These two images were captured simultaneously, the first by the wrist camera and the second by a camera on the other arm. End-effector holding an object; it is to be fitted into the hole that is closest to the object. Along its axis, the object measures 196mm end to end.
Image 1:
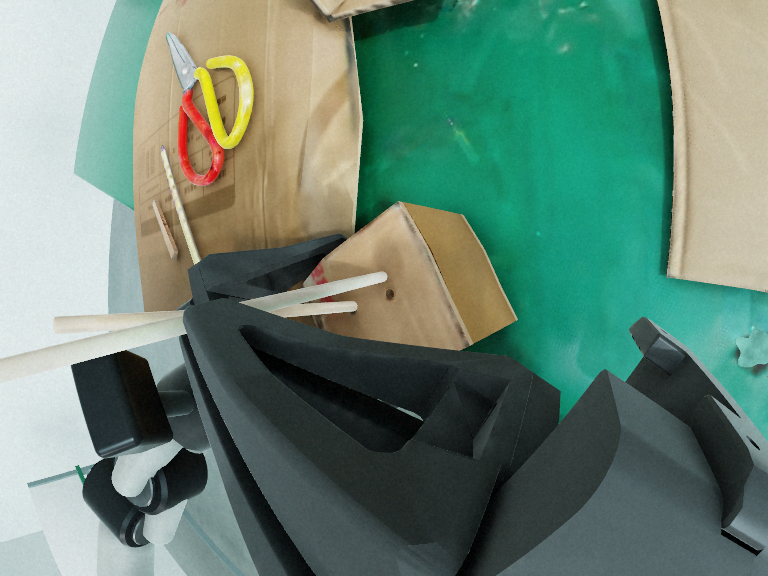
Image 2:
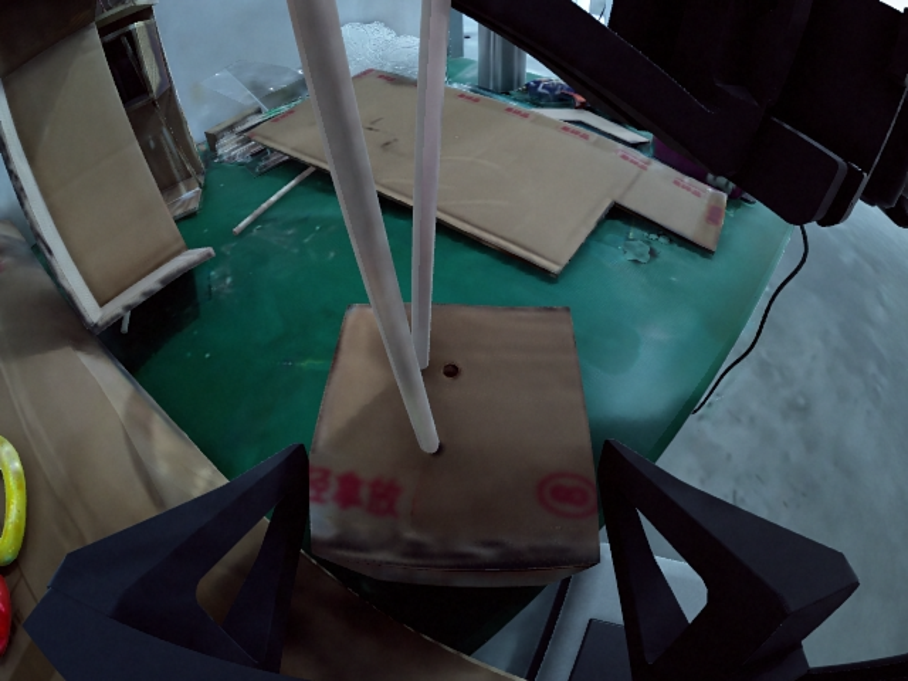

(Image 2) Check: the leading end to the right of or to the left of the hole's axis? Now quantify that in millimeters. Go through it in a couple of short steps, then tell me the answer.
Leading end at [420, 364], hole at [450, 370]
Gap along the axis ≈ 0.6 mm
Pushed straight in, it lands at [420, 365]
Its miss has a component of 29.8 px to the left
Scale that way ≈ 3.63 px/mm
Offset = 29.8 / 3.63 = 8.2 mm
Answer: 8.2 mm left
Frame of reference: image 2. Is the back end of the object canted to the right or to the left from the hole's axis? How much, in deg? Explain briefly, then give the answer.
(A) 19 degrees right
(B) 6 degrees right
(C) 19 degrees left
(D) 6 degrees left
Leading end at [420, 364]
50 mm back along its center line: [425, 202]
If it were straight, that would be at [399, 208]
The difference has a component of 25.8 px to the right
At about 5.21 px/mm, that's 25.8 / 5.21 = 5.0 mm
Its back end leans asin(5.0 / 50) = 6° that way, so its leading end points to the left
Answer: B
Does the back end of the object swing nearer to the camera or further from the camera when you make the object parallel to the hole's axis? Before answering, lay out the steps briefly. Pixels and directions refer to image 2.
If it were straight, the object would be seen about 36° from end-on
It's seen about 39° from end-on
Its back end leans 39 - 36 = 3° further from the camera, so its leading end points nearer to the camera
Answer: nearer
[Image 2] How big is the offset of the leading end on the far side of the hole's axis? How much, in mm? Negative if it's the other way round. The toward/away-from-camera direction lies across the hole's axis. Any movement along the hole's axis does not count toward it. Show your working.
Image 2: leading end at [420, 364], hole at [450, 370]
Image 1: leading end at [383, 276], hole at [389, 294]
Let g be the gap along the axis, d the offset away from image 2's camera, and s the offset to the right in image 2
s ≈ -8.2 mm
In image 2 it looks 2.0 mm out along the axis: 0.58 g + 0.82 d + 0.05 s = 2.0
In image 1 it looks 1.5 mm out along the axis: 0.55 g - 0.75 d - 0.37 s = 1.5
Solving: g = 0.6 mm, d = 2.5 mm
Answer: 2.5
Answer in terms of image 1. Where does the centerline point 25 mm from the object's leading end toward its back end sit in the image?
[354, 283]
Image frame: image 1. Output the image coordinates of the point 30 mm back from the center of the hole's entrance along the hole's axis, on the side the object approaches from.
[348, 301]
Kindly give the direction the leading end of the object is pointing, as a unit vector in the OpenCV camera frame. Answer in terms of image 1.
[0.47, -0.14, 0.87]
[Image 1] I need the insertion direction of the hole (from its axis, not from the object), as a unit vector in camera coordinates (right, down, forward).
[0.55, -0.08, 0.83]
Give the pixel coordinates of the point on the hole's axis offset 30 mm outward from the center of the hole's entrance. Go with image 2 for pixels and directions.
[447, 291]
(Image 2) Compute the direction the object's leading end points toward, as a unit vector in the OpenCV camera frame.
[-0.08, 0.67, 0.74]
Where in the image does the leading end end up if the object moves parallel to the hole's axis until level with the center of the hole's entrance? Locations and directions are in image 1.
[384, 276]
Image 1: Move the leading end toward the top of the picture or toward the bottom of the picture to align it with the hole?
down
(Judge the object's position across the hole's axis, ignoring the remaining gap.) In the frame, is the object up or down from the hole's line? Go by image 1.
It's up from the line in the frame.
